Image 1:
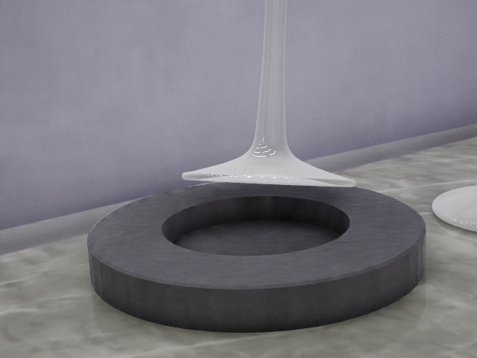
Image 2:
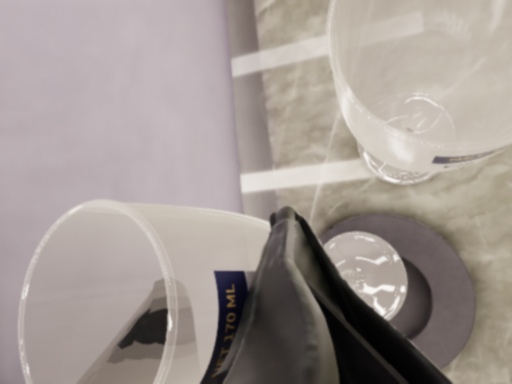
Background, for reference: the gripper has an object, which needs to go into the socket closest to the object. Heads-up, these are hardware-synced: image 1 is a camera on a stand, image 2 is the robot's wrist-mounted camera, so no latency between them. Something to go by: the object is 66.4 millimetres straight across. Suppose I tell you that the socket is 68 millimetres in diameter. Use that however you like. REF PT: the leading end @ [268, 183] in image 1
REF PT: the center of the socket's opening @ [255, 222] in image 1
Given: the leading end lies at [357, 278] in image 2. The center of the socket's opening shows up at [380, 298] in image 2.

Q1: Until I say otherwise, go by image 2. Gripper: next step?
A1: Tilt the object's tail end 12° to the right and 10° further from the camera, pivoting on its leading end. Move the object 17.6 mm to the right and 13.1 mm further from the camera. Then guide it straight in.
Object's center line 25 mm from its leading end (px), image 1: [271, 118]
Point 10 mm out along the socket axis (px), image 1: [254, 196]
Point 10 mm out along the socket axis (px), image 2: [380, 303]
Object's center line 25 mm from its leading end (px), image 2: [347, 279]
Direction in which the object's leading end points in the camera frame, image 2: [0.49, 0.17, 0.86]
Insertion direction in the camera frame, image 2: [0.33, -0.04, 0.94]
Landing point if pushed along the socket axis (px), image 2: [358, 275]
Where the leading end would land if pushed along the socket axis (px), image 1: [269, 205]
